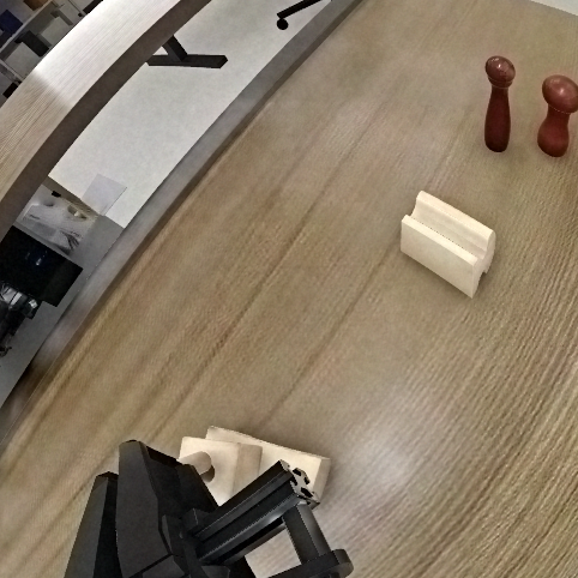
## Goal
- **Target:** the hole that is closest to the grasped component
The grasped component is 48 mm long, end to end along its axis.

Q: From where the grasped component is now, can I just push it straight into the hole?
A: Not yet. Swing the grasped component's rear end 13 degrees up in the image and 4 degrees away from the camera, pivoting on its leading end. Move the grasped component 5 mm down in the image and 2 mm away from the camera. Then push it straight in.
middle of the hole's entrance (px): (204, 472)
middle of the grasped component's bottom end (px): (202, 461)
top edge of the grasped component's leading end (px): (201, 451)
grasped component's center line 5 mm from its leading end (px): (196, 463)
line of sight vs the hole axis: 29 degrees
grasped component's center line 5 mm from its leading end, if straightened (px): (196, 461)
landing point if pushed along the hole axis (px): (208, 461)
